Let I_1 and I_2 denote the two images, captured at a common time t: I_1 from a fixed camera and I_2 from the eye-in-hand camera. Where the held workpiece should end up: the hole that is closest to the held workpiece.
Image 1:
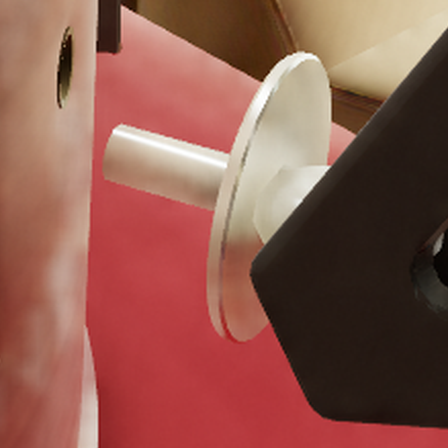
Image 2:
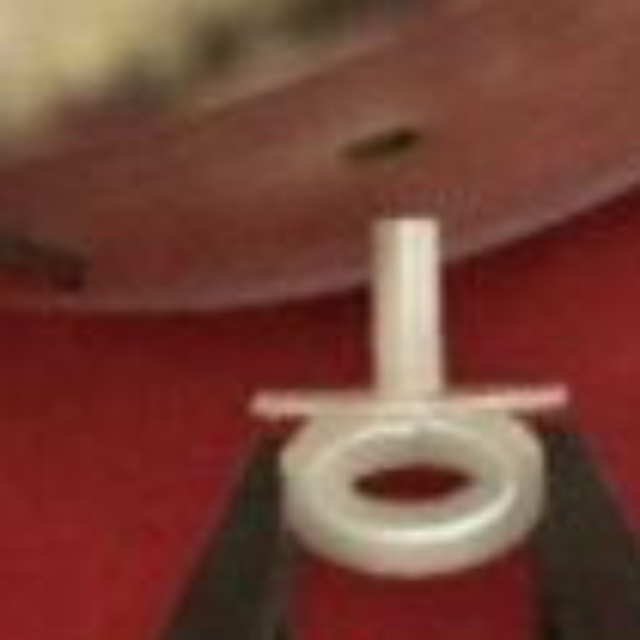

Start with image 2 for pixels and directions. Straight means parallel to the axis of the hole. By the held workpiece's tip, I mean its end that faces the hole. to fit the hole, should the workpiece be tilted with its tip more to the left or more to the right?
left
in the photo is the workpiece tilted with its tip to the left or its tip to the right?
right
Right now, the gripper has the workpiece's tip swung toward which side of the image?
Right
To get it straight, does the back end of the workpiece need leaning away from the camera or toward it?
Toward the camera
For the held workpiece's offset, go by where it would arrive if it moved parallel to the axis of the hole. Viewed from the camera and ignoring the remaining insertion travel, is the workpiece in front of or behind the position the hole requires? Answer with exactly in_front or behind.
behind
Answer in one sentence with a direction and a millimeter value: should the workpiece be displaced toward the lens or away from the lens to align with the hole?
It should be displaced 7.7 mm toward the lens.
